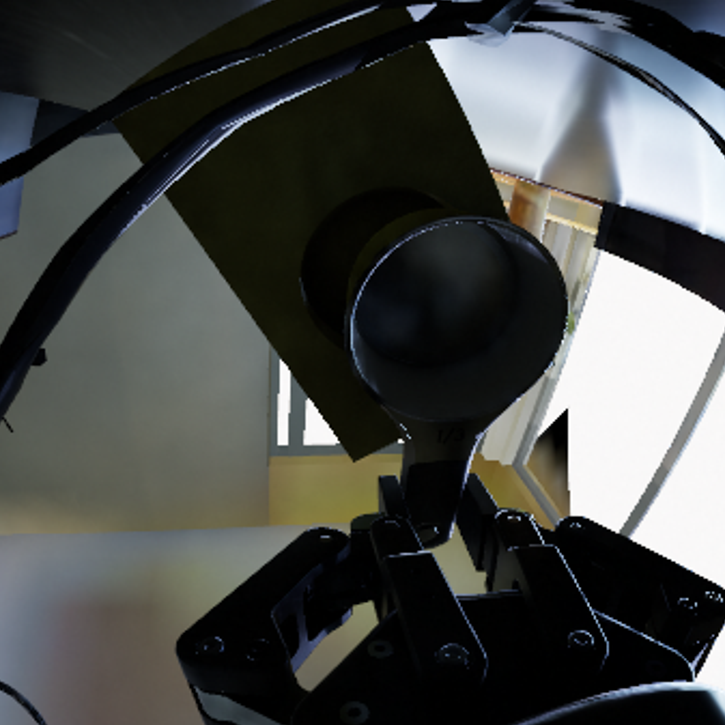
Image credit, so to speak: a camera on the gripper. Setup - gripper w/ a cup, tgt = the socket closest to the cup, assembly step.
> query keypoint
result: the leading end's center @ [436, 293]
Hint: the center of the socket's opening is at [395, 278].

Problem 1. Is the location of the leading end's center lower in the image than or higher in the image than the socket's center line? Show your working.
Leading end at [436, 293], socket at [395, 278]
Gap along the axis ≈ 11.8 mm
Pushed straight in, it lands at [426, 283]
Its miss has a component of 5.0 px toward the bottom of the picture
Scale that way ≈ 2.78 px/mm
Offset = 5.0 / 2.78 = 1.8 mm
=> lower
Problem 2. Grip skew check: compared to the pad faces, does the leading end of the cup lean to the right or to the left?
left
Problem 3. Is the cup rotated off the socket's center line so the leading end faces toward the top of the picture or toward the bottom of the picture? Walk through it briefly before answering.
Leading end at [436, 293]
20 mm back along its center line: [455, 319]
If it were straight, that would be at [456, 313]
The difference has a component of 6.3 px toward the bottom of the picture
At about 3.31 px/mm, that's 6.3 / 3.31 = 1.9 mm
Its tail end leans asin(1.9 / 20) = 5° that way, so its leading end points toward the top of the picture
=> up
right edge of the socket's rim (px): [484, 280]
